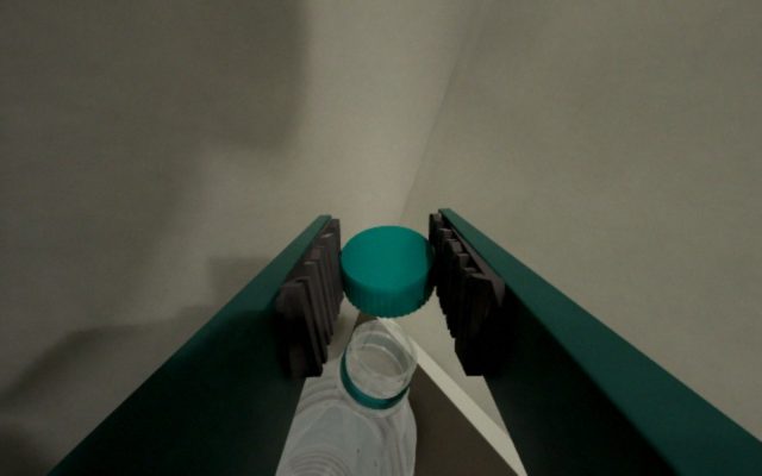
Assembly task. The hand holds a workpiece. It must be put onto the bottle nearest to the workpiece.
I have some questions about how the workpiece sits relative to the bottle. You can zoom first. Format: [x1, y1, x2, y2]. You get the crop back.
[280, 180, 530, 430]
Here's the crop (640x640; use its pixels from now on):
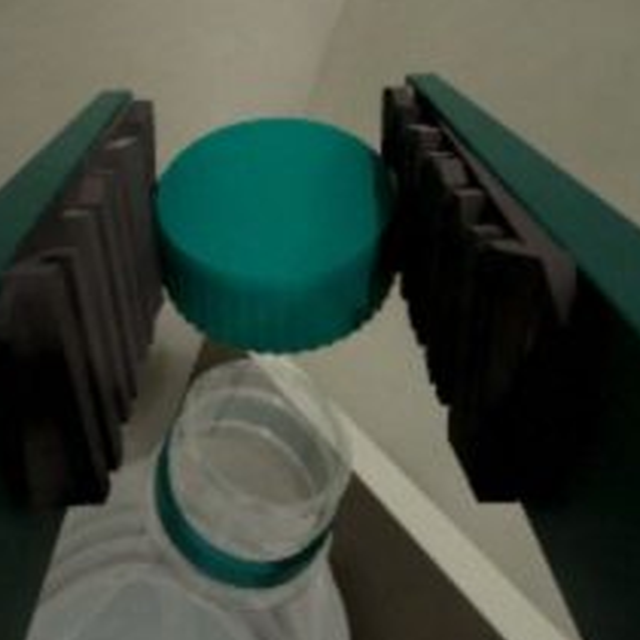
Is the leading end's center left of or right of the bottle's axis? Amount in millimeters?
Left, 8.4 mm
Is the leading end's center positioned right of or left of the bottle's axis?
Left
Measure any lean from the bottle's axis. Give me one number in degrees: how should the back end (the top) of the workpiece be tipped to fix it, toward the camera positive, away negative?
-20°
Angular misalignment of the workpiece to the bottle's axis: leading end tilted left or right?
Right
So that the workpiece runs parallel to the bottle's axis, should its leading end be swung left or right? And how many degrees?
Left, 15 deg
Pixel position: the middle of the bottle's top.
(270, 424)
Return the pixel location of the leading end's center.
(278, 250)
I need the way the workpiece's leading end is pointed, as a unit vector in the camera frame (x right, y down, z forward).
[0.06, 0.79, 0.61]
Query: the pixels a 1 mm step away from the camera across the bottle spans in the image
5.0
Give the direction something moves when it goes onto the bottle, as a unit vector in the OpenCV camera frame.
[-0.29, 0.88, 0.38]
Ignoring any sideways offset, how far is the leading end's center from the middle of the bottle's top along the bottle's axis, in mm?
30.4 mm
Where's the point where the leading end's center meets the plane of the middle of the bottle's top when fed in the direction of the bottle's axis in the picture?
(219, 407)
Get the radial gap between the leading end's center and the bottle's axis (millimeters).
8.5 mm
